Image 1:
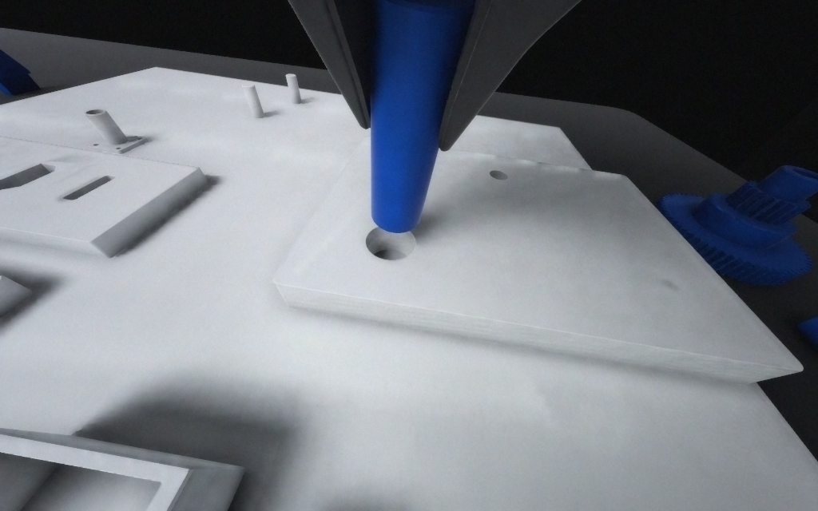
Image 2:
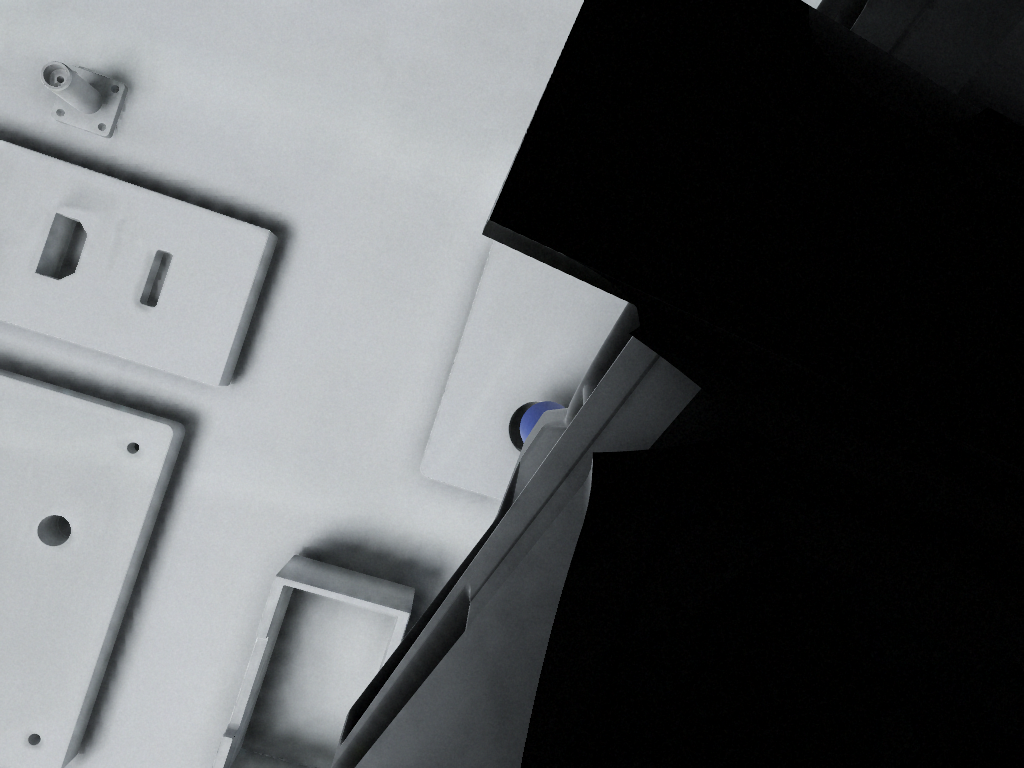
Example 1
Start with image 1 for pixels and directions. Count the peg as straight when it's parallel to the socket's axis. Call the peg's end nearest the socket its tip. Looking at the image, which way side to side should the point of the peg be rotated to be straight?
Right

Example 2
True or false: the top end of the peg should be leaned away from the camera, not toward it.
True

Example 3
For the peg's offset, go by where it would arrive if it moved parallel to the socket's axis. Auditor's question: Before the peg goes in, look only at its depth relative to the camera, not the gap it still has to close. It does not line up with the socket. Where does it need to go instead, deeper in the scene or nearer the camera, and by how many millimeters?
Nearer the camera, 2 mm

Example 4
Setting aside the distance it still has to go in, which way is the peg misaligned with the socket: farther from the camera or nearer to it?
Farther

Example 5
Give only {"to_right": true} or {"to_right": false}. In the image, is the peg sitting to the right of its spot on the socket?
{"to_right": true}

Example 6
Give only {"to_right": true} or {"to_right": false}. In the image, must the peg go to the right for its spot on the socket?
{"to_right": false}

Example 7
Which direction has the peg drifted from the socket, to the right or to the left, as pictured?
It has drifted to the right.
